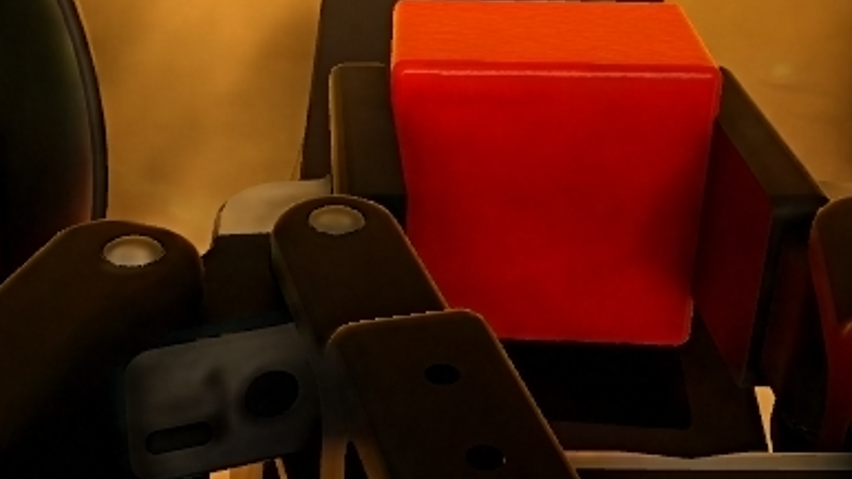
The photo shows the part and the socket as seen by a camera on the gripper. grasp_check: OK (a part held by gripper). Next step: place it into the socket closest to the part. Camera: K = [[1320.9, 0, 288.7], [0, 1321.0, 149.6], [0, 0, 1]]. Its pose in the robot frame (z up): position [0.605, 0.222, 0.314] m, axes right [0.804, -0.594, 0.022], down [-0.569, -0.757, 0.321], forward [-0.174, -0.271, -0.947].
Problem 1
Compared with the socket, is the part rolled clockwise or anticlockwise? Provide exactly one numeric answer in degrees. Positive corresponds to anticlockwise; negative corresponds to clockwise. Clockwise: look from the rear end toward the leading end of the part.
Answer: 0
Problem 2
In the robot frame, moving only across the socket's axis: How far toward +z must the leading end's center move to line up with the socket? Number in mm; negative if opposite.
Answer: -0.3
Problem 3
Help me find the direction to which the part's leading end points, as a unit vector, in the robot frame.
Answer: [-0.58, -0.81, -0.08]
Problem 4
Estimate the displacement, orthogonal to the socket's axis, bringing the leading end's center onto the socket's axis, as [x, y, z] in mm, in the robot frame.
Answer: [-0.3, 0.4, -0.3]
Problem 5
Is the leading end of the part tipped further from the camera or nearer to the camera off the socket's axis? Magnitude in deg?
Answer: 16 degrees nearer
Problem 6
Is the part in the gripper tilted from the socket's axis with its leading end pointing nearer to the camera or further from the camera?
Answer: nearer
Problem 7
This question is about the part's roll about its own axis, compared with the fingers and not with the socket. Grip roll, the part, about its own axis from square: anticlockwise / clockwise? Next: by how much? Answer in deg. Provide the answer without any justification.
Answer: 4 degrees clockwise
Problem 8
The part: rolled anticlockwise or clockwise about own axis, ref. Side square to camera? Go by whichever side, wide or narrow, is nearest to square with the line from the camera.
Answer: anticlockwise
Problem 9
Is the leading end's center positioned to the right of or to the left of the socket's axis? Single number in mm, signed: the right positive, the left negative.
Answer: 0.6
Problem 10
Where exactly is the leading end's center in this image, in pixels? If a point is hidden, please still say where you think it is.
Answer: x=527, y=291
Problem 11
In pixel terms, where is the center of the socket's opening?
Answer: x=517, y=326
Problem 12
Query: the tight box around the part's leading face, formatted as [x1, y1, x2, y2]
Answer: [385, 242, 689, 349]
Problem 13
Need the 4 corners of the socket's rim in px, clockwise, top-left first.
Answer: x=365, y=236, x=662, y=254, x=694, y=430, x=354, y=406
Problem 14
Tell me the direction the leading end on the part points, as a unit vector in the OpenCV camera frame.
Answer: [0.01, 0.92, 0.40]
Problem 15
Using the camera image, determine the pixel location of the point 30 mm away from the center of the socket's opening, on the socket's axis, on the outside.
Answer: x=546, y=152
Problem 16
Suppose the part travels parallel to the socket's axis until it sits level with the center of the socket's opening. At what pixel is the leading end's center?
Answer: x=521, y=327
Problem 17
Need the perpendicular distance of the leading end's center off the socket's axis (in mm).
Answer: 0.6
